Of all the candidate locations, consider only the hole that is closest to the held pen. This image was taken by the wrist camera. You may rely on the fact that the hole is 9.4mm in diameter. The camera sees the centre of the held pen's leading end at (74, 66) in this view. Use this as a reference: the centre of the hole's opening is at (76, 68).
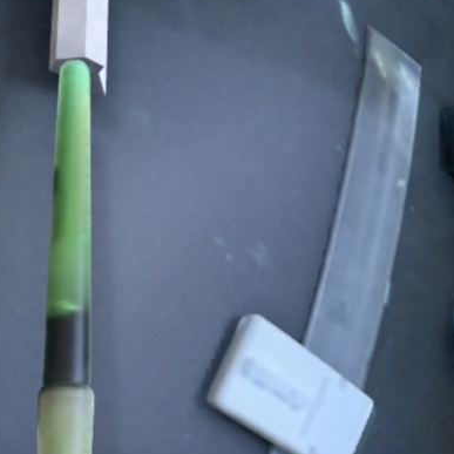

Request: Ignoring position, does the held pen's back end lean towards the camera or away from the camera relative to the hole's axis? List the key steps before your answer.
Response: If it were straight, the held pen would be seen about 64° from end-on
It's seen about 44° from end-on
Its back end leans 64 - 44 = 20° towards the camera, so its leading end points away from the camera
=> Towards
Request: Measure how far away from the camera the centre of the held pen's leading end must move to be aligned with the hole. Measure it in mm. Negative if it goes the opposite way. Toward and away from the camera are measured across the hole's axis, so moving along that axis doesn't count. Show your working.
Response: Leading end at (74, 66), hole at (76, 68)
Gap along the axis ≈ 3.5 mm
Pushed straight in, it lands at (75, 55)
Its miss has a component of 12.6 px towards the camera
Scale that way ≈ 1.51 px/mm
Offset = 12.6 / 1.51 = 8.3 mm
=> 8.3
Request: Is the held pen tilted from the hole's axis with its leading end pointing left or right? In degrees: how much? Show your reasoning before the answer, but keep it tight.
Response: Leading end at (74, 66)
50 mm back along its center line: (70, 217)
If it were straight, that would be at (68, 240)
The difference has a component of 1.8 px right
At about 4.09 px/mm, that's 1.8 / 4.09 = 0.4 mm
Its back end leans asin(0.4 / 50) = 0° that way
=> 0 degrees
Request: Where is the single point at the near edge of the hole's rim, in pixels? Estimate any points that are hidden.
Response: (77, 61)
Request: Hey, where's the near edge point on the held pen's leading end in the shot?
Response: (75, 57)
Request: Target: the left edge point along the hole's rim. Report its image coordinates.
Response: (60, 67)
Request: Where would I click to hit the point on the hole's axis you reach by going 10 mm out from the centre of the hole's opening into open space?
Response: (75, 98)
